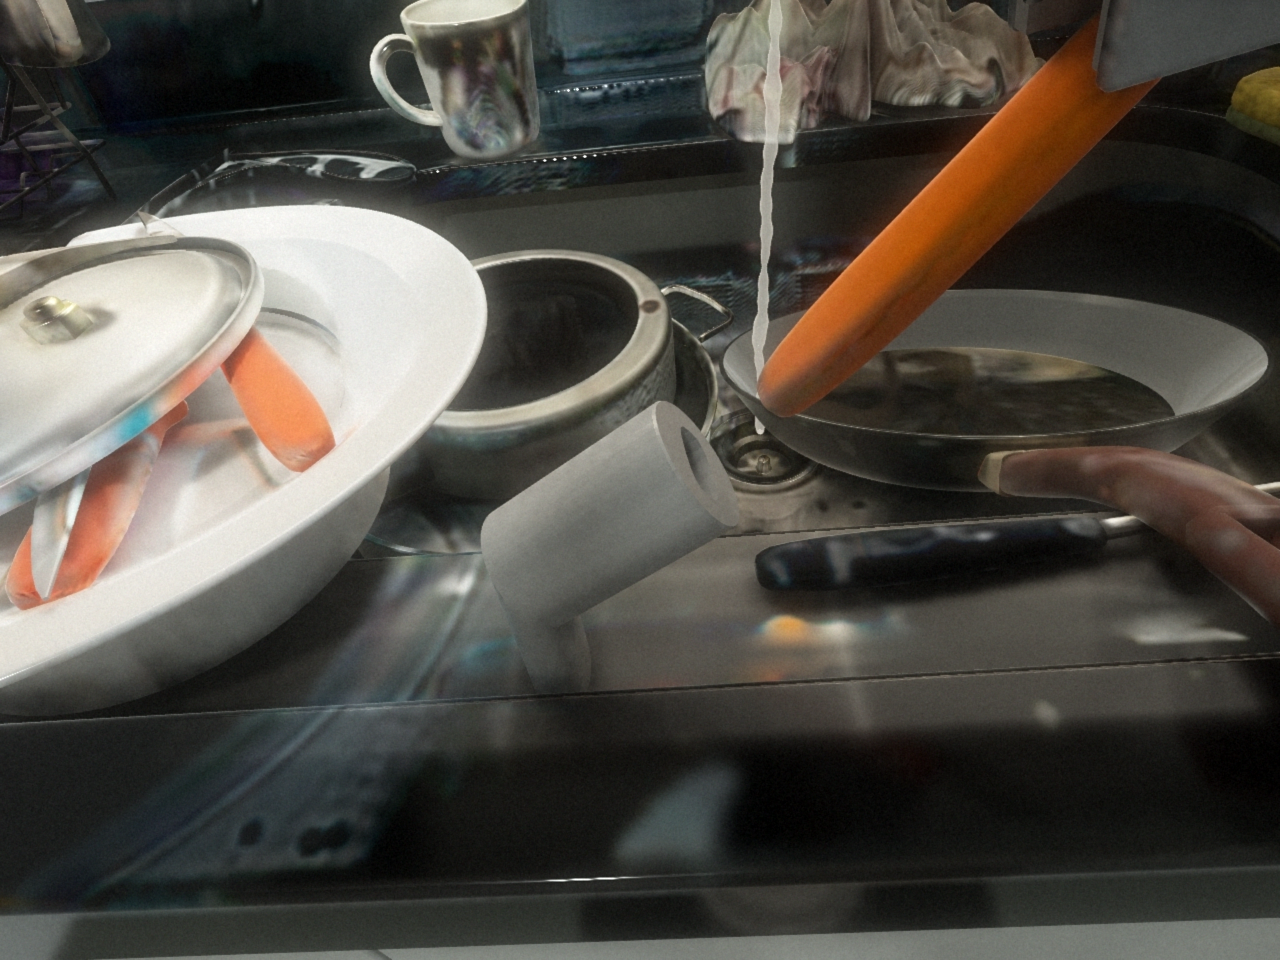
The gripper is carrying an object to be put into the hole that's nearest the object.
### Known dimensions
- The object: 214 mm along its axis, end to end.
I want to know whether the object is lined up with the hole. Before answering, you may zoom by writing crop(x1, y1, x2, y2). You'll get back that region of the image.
crop(500, 150, 1060, 710)
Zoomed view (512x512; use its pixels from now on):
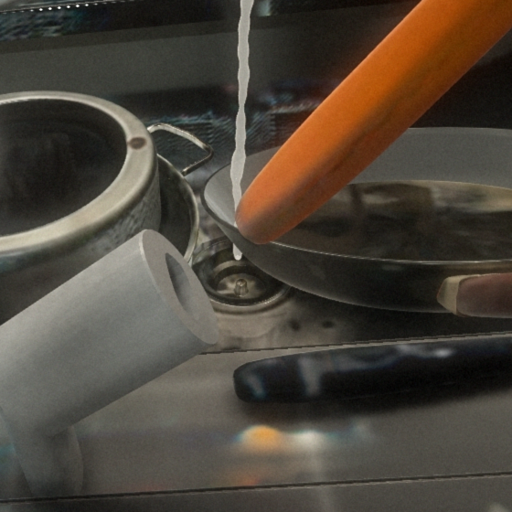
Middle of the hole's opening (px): [182, 285]
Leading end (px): [245, 231]
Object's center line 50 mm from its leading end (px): [436, 40]
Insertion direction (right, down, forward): [-0.79, 0.49, 0.37]
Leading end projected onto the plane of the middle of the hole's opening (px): [179, 272]
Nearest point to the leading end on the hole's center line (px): [249, 244]
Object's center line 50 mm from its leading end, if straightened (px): [471, 90]
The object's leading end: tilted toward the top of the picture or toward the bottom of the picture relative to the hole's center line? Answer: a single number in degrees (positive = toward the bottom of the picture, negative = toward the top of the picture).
12.4
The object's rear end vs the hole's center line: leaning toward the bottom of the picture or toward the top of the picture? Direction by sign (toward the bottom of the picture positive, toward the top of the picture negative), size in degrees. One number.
-12.4
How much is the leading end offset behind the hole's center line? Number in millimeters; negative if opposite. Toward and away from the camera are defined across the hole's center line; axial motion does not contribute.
3.7
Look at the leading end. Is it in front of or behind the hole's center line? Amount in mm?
Behind, 3.7 mm
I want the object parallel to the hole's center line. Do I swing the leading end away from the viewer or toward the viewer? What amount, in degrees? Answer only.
Toward, 10.5°
